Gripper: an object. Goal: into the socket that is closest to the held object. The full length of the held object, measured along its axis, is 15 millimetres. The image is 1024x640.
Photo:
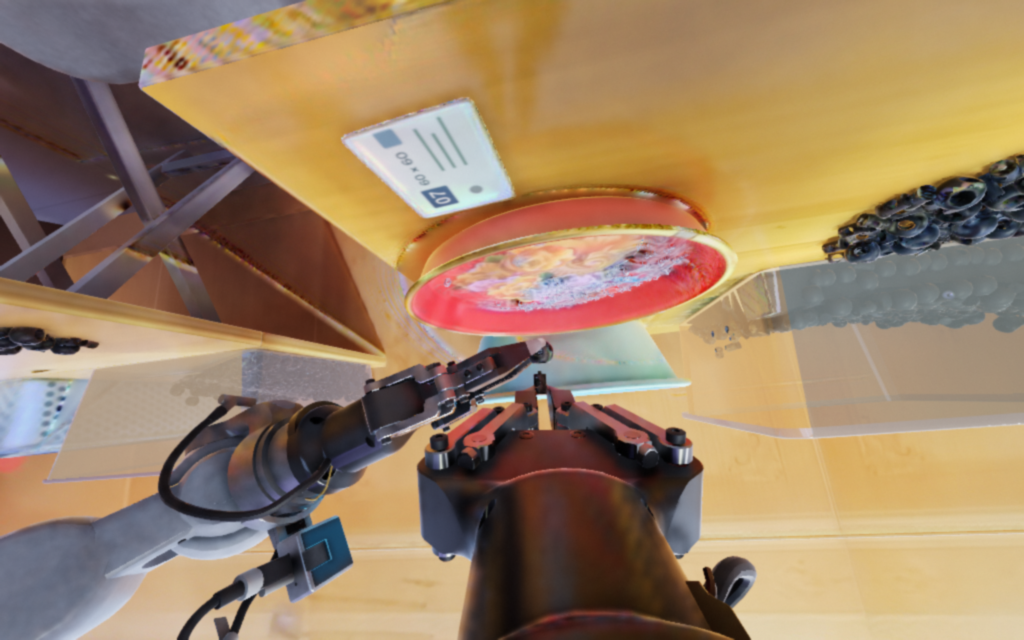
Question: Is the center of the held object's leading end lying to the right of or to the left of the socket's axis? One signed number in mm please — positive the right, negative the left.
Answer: -2.0
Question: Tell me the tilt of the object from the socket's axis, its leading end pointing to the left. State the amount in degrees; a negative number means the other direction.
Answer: -3.3
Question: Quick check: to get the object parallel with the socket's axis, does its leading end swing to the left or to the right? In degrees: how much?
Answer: 3.3° left
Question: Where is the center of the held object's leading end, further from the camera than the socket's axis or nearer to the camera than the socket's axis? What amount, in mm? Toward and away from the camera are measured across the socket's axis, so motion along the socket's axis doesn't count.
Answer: Can't tell exactly from this view: probably between 23.0 mm nearer and 4.0 mm further. A closer look or another angle would help.
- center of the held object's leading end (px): (539, 371)
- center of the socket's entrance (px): (541, 362)
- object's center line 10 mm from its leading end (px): (540, 386)
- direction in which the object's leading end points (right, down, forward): [-0.03, -0.96, 0.28]
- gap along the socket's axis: 6.2 mm
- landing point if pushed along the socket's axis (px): (538, 361)
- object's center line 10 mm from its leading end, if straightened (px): (541, 386)
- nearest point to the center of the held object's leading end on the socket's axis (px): (542, 371)
